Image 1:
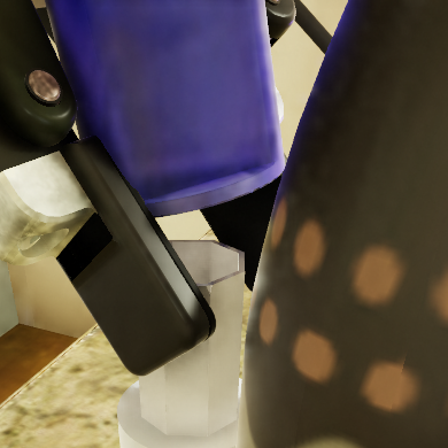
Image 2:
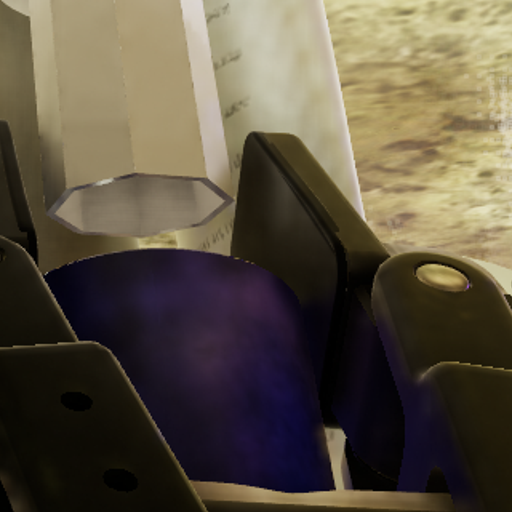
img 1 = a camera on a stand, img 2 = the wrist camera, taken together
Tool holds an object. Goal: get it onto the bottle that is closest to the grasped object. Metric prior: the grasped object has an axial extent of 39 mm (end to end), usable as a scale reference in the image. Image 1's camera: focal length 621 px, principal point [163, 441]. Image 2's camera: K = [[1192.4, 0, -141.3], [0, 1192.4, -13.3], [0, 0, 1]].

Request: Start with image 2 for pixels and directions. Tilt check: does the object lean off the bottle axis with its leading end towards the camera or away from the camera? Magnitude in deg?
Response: away, 12.2°

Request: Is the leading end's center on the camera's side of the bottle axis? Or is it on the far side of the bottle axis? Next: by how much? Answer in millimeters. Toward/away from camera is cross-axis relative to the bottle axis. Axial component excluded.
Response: 0 mm

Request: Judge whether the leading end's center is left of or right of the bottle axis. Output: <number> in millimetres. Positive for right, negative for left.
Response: 0
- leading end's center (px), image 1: [189, 187]
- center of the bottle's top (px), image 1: [188, 261]
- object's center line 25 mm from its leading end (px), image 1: [159, 29]
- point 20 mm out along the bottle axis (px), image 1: [188, 154]
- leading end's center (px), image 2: [150, 320]
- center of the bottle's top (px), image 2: [138, 207]
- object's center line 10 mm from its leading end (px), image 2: [159, 399]
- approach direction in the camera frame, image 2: [0.01, -0.86, 0.52]
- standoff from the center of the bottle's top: 14 mm
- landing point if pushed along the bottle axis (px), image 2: [136, 208]
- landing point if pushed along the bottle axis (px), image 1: [190, 261]
